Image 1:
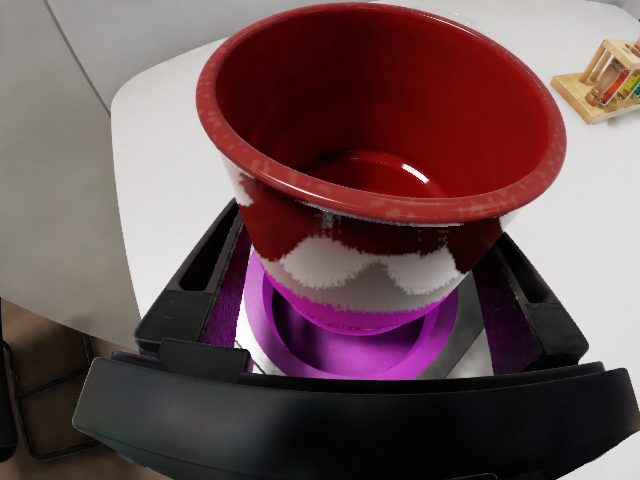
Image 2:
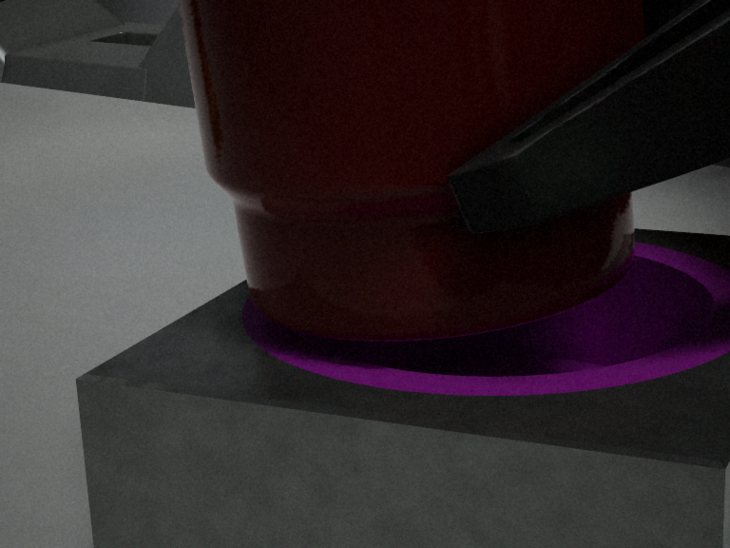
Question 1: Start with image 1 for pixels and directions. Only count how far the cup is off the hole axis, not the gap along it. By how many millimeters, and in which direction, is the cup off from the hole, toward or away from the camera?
10 mm away from the camera
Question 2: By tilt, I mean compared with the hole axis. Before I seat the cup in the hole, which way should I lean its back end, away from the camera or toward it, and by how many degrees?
Toward the camera, by 5 degrees.
